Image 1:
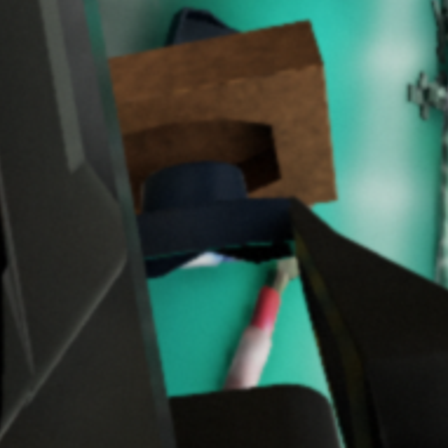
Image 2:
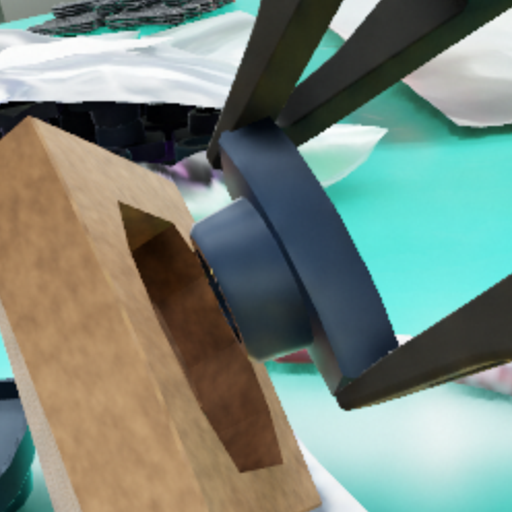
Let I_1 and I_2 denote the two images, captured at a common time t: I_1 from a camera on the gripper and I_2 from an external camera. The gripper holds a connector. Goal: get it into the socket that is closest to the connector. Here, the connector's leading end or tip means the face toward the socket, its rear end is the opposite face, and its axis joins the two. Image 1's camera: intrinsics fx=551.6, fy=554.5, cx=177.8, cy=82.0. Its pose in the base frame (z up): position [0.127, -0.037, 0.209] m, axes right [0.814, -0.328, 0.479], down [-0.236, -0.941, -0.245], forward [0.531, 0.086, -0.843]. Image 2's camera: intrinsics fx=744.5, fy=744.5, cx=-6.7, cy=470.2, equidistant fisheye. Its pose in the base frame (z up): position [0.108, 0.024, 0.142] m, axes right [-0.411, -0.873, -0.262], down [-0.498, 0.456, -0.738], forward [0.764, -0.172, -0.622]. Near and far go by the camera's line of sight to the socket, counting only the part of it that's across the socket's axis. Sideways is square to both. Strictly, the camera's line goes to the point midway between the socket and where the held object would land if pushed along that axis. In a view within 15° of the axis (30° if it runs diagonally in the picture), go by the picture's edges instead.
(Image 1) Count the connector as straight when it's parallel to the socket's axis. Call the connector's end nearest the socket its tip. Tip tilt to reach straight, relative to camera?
23° away from the camera.
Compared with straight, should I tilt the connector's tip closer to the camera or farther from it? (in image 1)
Farther from the camera.
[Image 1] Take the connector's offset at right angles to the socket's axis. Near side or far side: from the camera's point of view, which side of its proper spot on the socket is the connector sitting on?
Near side
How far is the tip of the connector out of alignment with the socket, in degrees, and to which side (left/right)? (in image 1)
6 degrees, left
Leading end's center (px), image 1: [191, 175]
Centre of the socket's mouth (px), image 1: [182, 167]
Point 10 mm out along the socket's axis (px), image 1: [181, 194]
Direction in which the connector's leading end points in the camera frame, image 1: [-0.09, -0.87, 0.48]
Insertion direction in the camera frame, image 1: [0.01, -0.62, 0.79]
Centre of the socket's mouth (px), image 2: [205, 332]
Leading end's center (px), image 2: [218, 296]
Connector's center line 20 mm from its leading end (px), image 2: [315, 253]
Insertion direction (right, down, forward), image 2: [-0.67, 0.38, 0.64]
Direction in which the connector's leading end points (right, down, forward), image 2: [-0.88, 0.39, 0.29]
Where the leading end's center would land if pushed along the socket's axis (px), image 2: [188, 314]
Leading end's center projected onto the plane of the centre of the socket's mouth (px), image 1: [191, 157]
